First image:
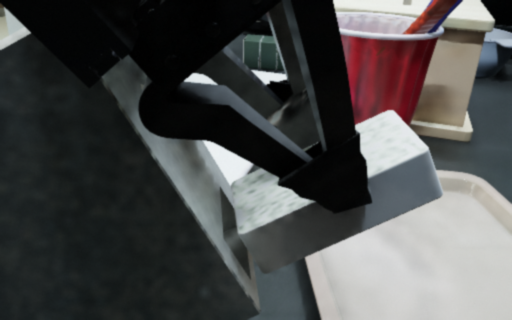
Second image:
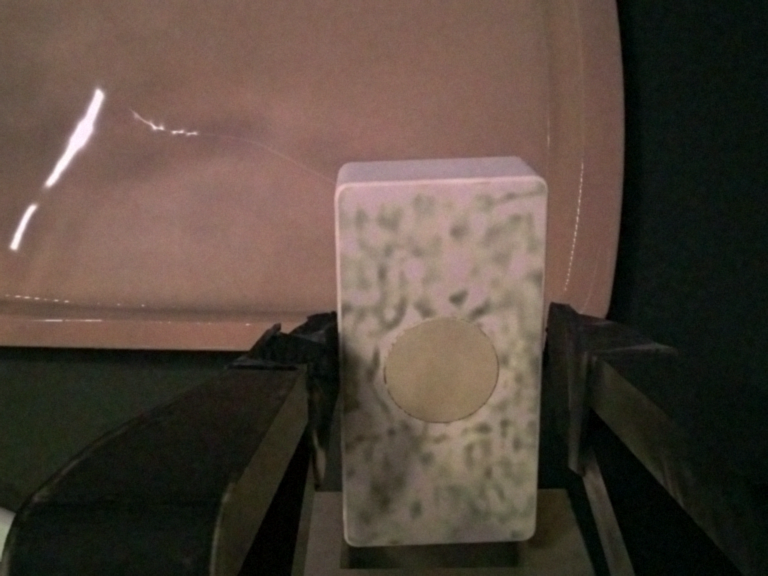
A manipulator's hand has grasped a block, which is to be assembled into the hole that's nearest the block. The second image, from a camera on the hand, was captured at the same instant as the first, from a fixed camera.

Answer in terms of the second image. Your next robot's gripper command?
It's lined up and straight, so guide it straight in.
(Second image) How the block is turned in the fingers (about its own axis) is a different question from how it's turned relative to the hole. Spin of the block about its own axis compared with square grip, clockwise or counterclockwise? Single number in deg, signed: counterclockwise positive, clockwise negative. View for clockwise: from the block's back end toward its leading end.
2
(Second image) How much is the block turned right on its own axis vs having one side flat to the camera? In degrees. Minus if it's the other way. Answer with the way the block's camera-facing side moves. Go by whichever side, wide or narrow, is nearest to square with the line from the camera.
4
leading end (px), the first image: (245, 226)
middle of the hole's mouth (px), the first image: (234, 230)
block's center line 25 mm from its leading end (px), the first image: (304, 199)
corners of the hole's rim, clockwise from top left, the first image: (219, 185), (243, 223), (251, 280), (223, 239)
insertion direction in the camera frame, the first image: [-0.89, 0.44, 0.12]
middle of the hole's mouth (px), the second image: (433, 533)
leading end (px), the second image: (435, 514)
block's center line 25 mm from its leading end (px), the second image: (434, 402)
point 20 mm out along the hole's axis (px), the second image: (433, 447)
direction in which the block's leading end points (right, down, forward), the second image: [0.03, 0.95, 0.31]
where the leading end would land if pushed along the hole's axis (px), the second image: (435, 532)
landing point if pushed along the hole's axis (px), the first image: (235, 231)
